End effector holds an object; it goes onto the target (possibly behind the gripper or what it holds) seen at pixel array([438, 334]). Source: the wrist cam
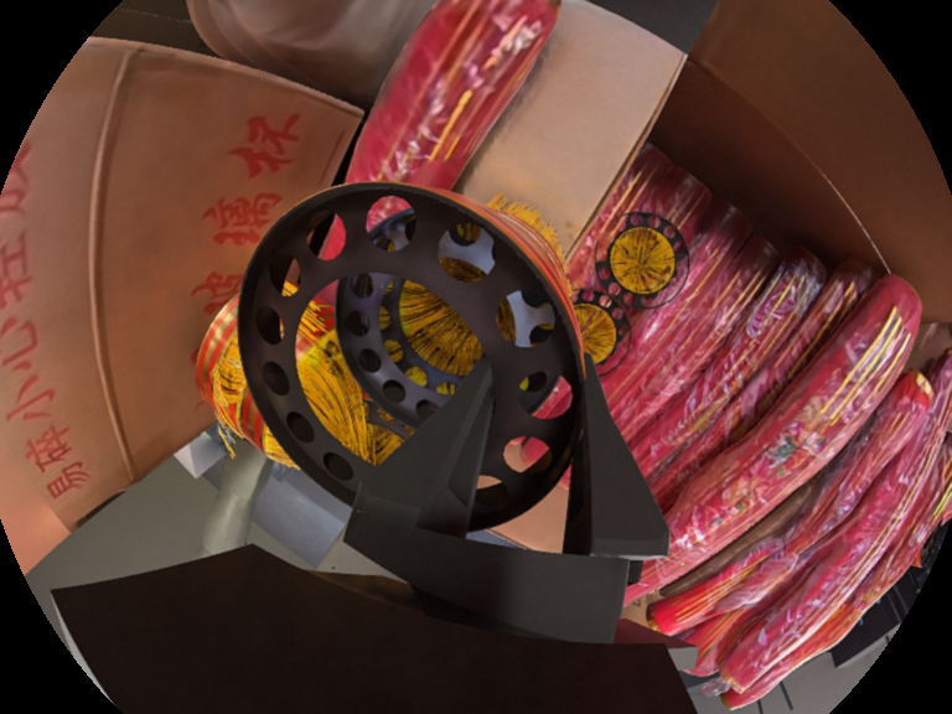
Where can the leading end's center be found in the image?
(404, 365)
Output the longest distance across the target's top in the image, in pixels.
246 px
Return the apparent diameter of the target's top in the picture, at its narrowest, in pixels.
222 px
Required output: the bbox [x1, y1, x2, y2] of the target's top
[334, 204, 568, 440]
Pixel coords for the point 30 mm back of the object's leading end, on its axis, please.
(374, 396)
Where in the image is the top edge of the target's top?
(435, 203)
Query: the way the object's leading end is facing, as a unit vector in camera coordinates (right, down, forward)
[0.24, -0.39, 0.89]
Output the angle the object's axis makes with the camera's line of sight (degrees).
36°
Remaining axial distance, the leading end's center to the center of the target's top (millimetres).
62.2 mm
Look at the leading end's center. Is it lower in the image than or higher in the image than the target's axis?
Higher
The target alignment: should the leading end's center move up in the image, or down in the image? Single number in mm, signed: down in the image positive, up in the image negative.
5.4
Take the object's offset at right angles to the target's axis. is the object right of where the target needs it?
yes
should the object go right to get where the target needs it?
no
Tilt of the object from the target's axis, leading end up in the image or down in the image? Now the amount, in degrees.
Up, 1°
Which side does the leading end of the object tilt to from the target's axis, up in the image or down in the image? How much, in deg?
Up, 1°
